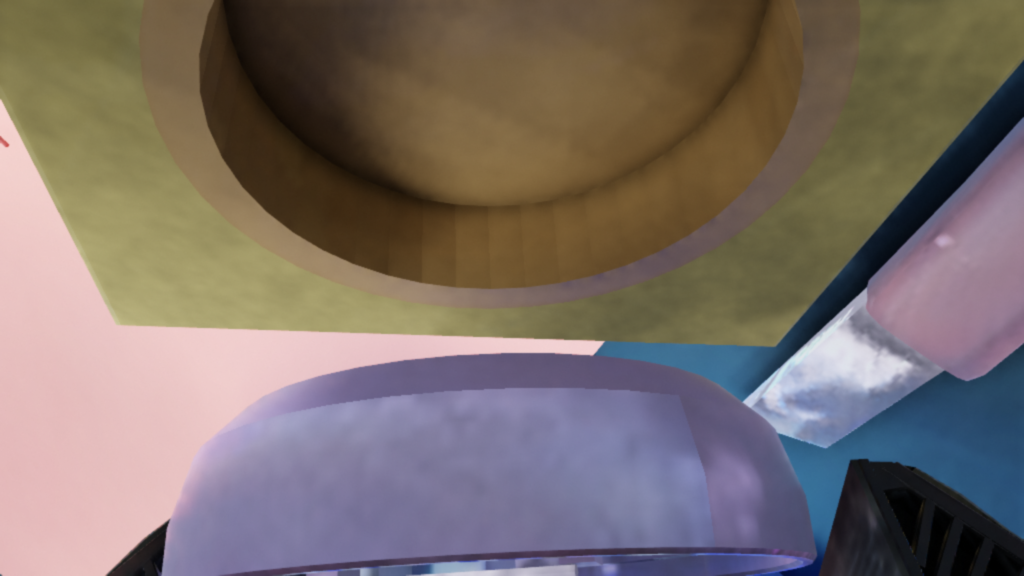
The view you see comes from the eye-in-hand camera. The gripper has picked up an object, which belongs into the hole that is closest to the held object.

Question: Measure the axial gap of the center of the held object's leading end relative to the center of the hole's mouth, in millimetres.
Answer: 28.1 mm
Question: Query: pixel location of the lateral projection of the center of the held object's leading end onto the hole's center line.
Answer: (518, 350)
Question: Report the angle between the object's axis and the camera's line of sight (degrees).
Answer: 77°
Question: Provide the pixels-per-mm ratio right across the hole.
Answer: 8.9
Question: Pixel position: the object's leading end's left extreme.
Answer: (237, 441)
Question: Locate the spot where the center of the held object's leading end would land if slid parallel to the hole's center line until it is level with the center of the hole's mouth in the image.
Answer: (481, 229)
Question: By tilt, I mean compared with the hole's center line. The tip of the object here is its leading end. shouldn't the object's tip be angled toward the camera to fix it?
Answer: no
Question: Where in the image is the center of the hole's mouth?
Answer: (505, 130)
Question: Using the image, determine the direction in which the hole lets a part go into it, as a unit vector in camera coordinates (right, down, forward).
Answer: [-0.05, -0.84, 0.55]
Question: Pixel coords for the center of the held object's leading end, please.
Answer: (488, 429)
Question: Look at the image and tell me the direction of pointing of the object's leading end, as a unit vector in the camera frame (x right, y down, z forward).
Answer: [-0.05, -0.92, 0.39]
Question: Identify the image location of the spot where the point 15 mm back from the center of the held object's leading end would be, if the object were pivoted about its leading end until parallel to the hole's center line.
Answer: (492, 566)
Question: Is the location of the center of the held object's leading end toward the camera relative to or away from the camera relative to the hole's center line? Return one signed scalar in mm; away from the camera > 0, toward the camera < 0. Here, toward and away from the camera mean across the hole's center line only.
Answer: 18.1
